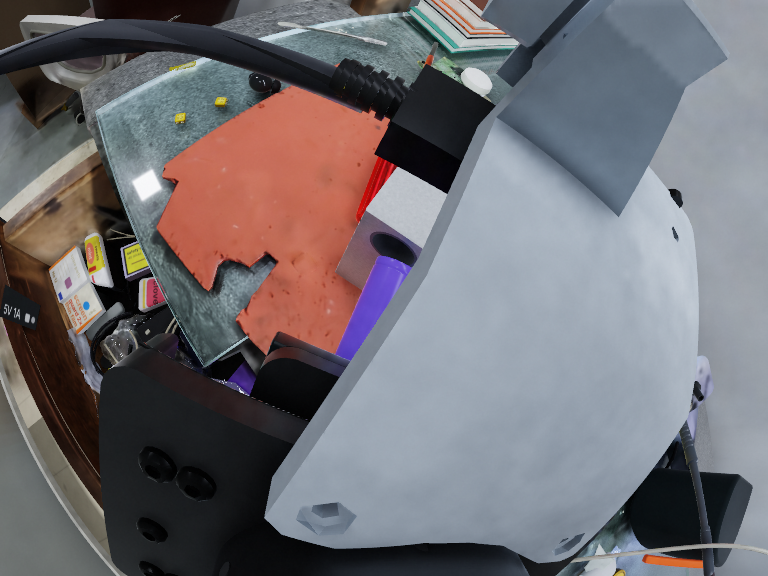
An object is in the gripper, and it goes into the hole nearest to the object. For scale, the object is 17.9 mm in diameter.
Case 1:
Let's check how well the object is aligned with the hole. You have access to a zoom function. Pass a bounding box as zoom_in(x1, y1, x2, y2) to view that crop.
zoom_in(290, 210, 450, 370)
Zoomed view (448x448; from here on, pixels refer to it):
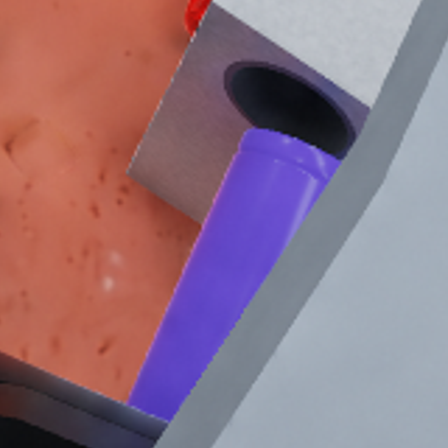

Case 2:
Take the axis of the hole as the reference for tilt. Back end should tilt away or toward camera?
toward

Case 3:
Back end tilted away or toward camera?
away

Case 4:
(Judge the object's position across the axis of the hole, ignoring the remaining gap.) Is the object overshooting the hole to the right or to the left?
right

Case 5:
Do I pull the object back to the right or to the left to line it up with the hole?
left

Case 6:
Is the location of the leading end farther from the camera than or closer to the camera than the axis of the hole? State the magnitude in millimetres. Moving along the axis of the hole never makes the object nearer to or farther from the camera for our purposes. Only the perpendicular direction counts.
Farther, 4 mm

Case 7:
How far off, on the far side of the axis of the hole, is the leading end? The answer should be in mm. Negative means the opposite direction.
+4

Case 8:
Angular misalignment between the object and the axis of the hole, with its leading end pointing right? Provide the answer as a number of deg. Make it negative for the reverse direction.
-8
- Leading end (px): [300, 150]
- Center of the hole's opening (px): [288, 112]
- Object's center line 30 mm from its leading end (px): [222, 330]
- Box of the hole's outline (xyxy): [230, 66, 348, 154]
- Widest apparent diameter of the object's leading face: 116 px
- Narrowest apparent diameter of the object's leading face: 27 px
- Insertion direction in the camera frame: [0.49, -0.80, 0.35]
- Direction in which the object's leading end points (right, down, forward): [0.39, -0.91, 0.15]
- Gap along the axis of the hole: 3 mm
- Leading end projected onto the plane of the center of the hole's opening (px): [308, 137]
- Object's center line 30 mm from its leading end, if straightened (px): [200, 313]
